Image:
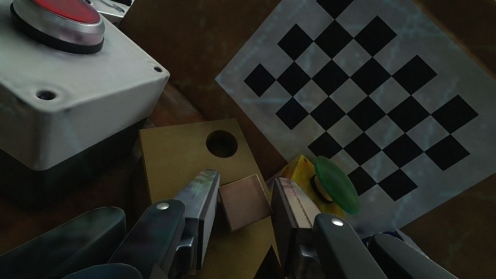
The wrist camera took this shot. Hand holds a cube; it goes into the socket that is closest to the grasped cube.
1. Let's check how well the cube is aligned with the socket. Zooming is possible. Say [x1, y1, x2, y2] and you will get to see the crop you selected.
[180, 149, 310, 279]
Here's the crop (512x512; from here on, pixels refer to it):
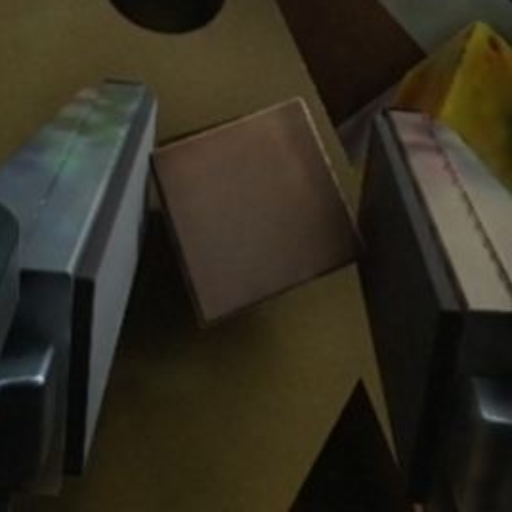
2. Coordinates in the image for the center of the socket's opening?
(248, 189)
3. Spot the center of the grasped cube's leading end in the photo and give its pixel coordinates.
(245, 225)
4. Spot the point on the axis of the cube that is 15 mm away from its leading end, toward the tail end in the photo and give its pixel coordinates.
(253, 209)
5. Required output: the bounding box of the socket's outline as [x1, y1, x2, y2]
[155, 103, 339, 291]
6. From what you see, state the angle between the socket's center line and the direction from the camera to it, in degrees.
24°
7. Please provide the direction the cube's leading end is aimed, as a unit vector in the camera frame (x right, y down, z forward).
[-0.09, 0.45, 0.89]
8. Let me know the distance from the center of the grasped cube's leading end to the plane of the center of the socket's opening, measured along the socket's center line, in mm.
3.9 mm
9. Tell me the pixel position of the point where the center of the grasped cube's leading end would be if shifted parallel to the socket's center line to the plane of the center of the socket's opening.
(237, 233)
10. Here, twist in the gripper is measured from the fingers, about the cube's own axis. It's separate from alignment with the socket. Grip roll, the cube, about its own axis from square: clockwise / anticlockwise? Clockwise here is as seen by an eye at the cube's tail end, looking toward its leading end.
Anticlockwise
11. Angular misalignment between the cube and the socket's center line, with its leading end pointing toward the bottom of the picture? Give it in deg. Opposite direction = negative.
-8
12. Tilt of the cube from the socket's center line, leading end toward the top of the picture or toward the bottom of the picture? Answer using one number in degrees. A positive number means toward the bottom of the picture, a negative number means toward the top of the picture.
-8
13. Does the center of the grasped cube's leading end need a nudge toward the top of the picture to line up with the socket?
Yes
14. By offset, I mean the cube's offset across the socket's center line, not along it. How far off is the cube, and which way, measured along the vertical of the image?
6.3 mm toward the bottom
